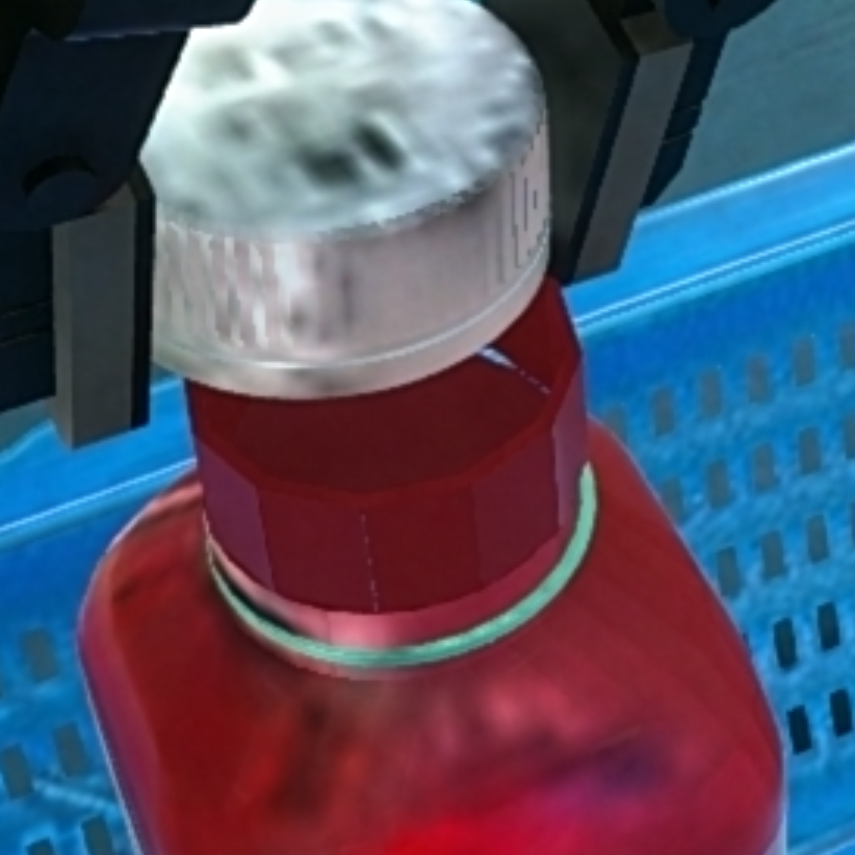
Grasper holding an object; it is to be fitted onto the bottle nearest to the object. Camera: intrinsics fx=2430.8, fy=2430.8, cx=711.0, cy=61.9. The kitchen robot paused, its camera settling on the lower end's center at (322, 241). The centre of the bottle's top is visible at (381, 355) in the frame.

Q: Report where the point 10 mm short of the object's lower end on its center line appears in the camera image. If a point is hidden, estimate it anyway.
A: (316, 151)
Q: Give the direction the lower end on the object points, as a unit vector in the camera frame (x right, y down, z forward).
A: [-0.04, 0.82, 0.58]
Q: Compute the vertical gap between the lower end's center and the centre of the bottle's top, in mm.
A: 3.2
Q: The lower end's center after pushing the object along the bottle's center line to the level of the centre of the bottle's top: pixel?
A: (326, 268)
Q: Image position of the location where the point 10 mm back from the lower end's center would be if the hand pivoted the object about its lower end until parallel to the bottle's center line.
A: (309, 154)
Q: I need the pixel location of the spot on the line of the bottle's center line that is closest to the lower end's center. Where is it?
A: (378, 328)
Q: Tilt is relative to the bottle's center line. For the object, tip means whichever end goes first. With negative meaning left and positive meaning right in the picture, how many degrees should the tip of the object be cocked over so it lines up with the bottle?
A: 3°
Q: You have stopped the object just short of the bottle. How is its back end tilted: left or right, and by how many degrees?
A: Right, 3°
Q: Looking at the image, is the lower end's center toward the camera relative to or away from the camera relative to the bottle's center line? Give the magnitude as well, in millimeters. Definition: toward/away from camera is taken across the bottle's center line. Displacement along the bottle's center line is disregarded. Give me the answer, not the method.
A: 12.0 mm away
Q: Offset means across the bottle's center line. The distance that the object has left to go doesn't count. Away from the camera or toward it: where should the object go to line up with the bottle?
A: Toward it
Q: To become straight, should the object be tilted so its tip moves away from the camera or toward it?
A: It should be tilted so its tip moves away from the camera.
